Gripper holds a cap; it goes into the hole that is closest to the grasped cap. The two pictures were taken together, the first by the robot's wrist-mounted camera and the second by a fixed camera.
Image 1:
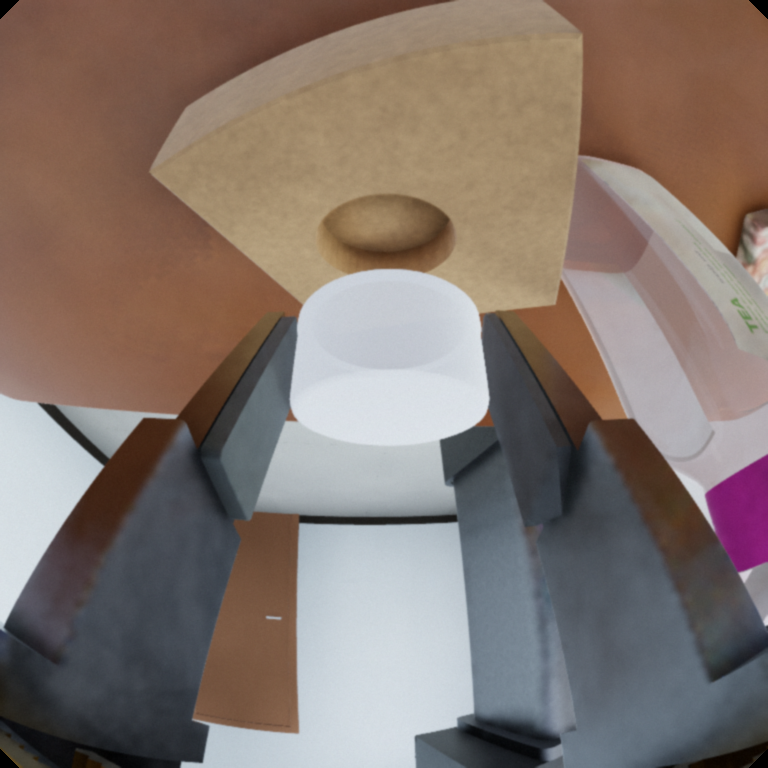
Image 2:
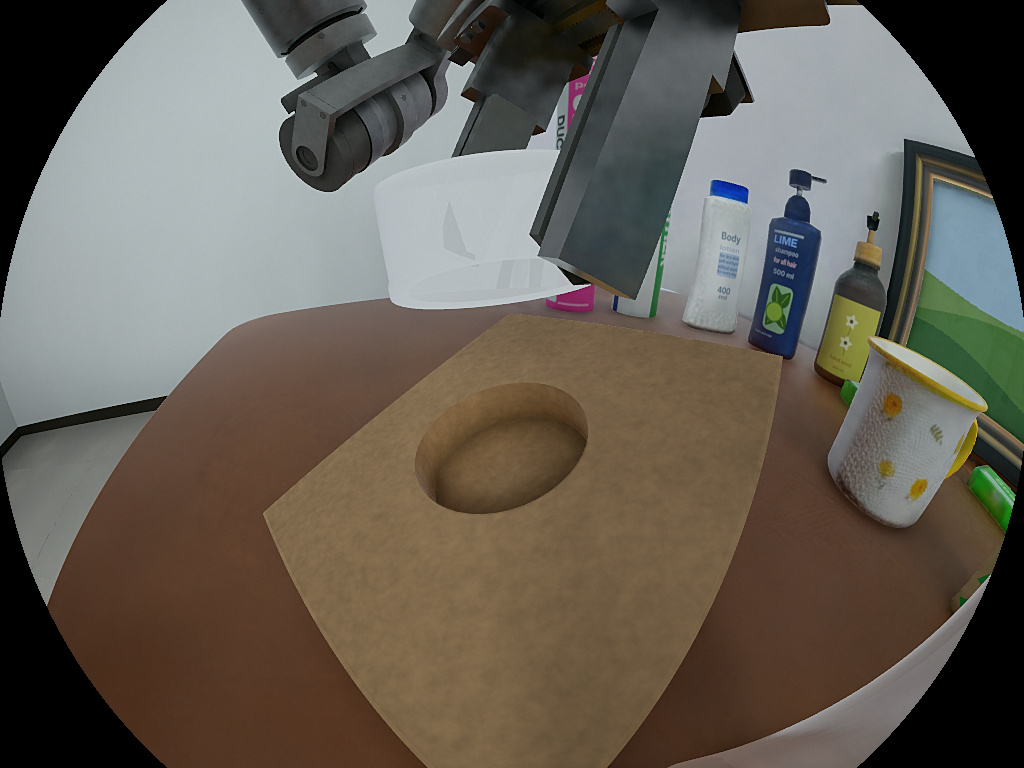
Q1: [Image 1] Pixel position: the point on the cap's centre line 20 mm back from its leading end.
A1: (389, 417)

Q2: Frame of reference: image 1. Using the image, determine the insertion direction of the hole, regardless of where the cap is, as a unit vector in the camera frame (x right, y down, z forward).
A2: [-0.01, -0.96, 0.28]

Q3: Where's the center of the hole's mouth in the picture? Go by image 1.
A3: (386, 243)

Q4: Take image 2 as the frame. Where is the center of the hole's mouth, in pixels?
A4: (497, 437)

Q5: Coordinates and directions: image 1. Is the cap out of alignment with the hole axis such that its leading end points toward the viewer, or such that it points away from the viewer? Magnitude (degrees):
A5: away, 11°

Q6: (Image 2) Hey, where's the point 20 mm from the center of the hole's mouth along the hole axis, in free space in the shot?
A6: (468, 365)

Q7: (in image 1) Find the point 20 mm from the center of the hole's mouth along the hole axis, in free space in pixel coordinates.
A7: (387, 302)

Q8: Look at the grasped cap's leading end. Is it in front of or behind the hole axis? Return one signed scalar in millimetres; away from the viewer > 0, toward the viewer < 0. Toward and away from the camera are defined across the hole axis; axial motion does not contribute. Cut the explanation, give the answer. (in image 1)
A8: -11

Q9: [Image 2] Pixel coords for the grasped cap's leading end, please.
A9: (497, 275)

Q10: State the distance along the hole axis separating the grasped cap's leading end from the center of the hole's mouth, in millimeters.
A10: 34 mm

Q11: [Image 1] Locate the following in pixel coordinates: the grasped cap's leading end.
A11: (389, 332)

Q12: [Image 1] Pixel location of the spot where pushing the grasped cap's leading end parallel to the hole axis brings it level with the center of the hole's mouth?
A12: (386, 217)

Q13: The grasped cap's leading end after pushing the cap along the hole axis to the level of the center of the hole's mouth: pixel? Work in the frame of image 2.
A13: (538, 412)
